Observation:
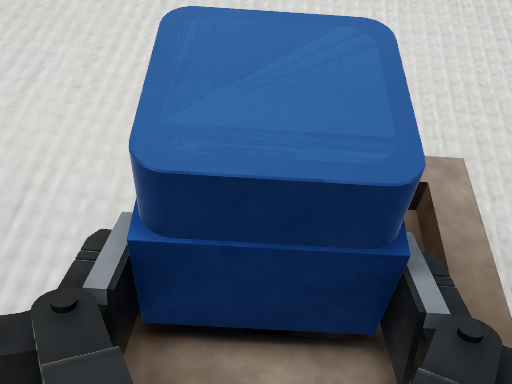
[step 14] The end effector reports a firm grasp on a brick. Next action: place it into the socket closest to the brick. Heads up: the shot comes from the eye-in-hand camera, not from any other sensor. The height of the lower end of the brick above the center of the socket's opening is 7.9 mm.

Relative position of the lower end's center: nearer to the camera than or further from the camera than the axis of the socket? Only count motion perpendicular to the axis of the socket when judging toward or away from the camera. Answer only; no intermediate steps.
Nearer
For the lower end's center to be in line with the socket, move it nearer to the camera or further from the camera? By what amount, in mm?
8 mm further
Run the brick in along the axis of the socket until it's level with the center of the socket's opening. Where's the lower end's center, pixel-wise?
(260, 250)
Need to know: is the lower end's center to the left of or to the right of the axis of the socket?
Left
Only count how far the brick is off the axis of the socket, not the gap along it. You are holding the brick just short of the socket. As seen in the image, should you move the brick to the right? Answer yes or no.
Yes
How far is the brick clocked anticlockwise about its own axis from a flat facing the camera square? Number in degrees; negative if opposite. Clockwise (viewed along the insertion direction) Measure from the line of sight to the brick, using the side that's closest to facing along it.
4
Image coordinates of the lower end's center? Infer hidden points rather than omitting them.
(262, 235)
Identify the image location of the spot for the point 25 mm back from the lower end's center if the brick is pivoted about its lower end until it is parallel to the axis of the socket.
(268, 180)
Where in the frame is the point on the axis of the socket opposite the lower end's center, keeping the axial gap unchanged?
(351, 233)
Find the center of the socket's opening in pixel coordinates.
(346, 248)
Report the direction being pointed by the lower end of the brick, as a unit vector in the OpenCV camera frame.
[-0.06, 0.66, 0.75]
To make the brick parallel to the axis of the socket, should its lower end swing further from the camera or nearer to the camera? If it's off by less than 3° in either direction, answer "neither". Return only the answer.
neither
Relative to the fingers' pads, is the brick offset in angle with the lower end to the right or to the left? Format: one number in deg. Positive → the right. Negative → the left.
0
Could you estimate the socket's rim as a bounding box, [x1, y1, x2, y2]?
[242, 170, 466, 346]
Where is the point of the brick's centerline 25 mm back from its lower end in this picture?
(268, 180)
